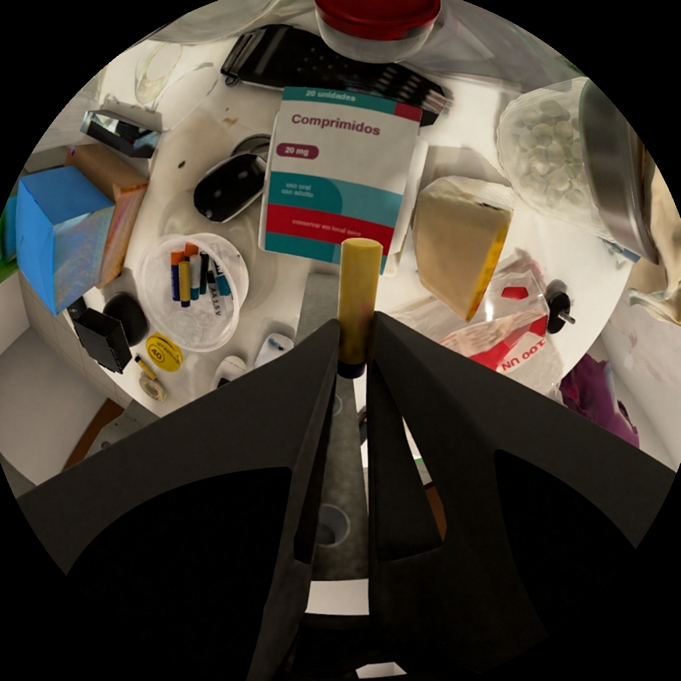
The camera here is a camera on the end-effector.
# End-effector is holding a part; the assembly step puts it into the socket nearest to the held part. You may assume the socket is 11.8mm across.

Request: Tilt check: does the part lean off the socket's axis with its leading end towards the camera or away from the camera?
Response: Away

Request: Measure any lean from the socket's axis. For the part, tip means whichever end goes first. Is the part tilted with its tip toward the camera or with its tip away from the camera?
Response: It's tilted 2° with its tip away from the camera.

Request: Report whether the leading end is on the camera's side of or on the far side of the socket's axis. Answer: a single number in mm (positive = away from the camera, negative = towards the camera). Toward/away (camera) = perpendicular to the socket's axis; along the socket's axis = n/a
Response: -0.4
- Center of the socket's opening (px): (325, 403)
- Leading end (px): (349, 372)
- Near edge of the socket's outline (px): (322, 415)
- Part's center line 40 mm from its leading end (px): (361, 250)
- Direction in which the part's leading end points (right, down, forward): [-0.05, 0.80, 0.60]
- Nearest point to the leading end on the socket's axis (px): (331, 367)
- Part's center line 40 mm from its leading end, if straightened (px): (377, 251)
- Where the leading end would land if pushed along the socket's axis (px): (341, 407)
